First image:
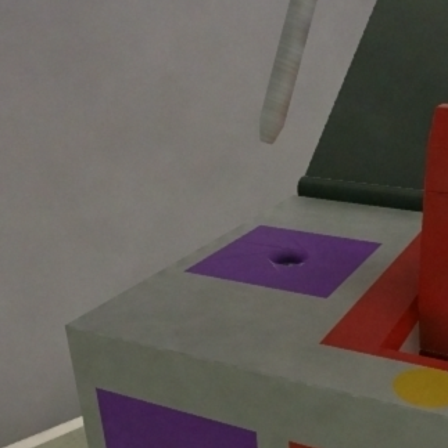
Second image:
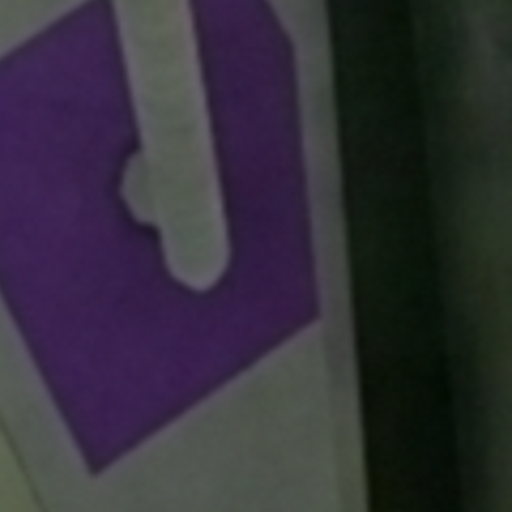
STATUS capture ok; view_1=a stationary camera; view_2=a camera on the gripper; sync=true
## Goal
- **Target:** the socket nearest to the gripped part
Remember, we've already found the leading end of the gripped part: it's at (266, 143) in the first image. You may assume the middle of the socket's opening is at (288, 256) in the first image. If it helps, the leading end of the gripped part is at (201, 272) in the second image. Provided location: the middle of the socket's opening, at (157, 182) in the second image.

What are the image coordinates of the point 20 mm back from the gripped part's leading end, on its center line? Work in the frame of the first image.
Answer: (292, 41)

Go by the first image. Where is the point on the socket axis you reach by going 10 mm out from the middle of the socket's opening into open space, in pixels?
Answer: (287, 215)

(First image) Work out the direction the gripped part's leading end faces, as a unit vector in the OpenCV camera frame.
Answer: [-0.28, 0.94, 0.18]

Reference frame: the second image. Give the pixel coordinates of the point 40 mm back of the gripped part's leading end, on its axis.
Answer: (158, 38)

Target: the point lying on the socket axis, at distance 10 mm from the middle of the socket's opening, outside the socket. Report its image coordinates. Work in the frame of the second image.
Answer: (148, 176)

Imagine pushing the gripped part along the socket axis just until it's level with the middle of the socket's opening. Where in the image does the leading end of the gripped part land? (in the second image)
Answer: (222, 281)

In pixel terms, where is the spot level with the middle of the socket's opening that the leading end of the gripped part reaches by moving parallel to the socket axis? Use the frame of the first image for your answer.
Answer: (271, 272)

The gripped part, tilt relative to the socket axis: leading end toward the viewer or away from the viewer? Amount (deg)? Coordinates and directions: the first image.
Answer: toward, 11°

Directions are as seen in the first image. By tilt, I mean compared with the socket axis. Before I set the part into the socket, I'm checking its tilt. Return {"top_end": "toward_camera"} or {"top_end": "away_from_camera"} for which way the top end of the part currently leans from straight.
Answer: {"top_end": "away_from_camera"}

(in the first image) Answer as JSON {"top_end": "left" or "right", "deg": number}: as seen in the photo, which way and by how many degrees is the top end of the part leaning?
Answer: {"top_end": "right", "deg": 17}

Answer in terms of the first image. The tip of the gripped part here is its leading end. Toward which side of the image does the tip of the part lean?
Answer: Left

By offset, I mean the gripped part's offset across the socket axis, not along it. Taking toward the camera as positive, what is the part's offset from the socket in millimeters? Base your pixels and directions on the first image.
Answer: 9.1 mm
